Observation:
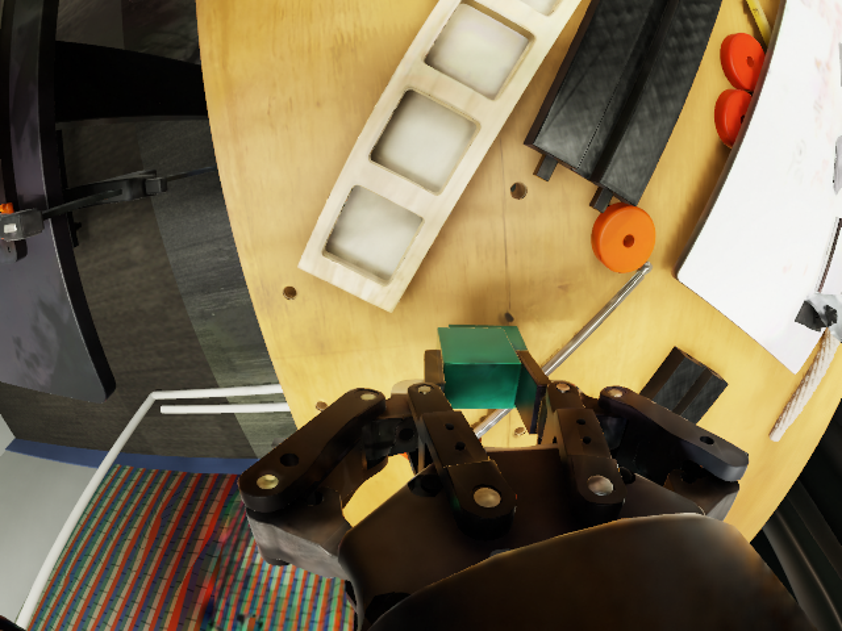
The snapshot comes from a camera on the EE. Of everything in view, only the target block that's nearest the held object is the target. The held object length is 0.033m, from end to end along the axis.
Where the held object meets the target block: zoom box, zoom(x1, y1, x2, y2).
zoom(360, 260, 590, 490)
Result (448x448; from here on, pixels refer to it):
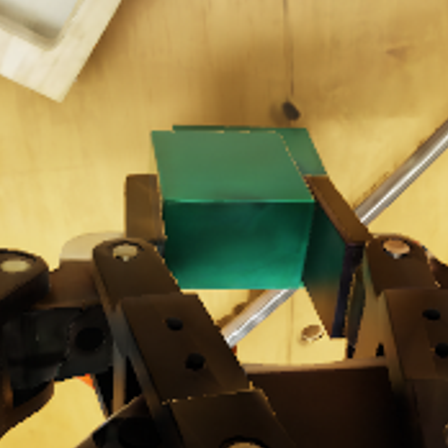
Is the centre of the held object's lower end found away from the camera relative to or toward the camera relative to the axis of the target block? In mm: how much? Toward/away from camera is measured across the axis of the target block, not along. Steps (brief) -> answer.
Leading end at (211, 171), target block at (248, 238)
Gap along the axis ≈ 0.4 mm
Pushed straight on, it lands at (211, 170)
Its miss has a component of 74.7 px toward the camera
Scale that way ≈ 3.19 px/mm
Offset = 74.7 / 3.19 = 23.4 mm
=> toward, 23.4 mm
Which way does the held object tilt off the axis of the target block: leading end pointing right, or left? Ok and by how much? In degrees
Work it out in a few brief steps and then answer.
Leading end at (211, 171)
30 mm back along its center line: (226, 244)
If it were straight, that would be at (226, 243)
The difference has a component of 0.6 px left
At about 4.67 px/mm, that's 0.6 / 4.67 = 0.1 mm
Its tail end leans asin(0.1 / 30) = 0° that way
=> 0 deg
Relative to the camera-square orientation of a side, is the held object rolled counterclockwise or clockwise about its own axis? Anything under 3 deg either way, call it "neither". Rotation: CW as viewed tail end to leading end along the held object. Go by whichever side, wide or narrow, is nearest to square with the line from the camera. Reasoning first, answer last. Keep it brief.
Across its leading end, its midline runs from (147, 170) to (274, 171)
Square to the camera, that would run from (149, 184) to (274, 157)
So it's rolled about 15° clockwise
=> clockwise
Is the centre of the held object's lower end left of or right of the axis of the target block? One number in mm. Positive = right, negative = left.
-5.3
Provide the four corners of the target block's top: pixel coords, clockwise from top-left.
(178, 177), (333, 179), (309, 291), (168, 291)
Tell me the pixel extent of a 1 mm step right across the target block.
3.8
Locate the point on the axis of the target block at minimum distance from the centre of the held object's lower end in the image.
(249, 239)
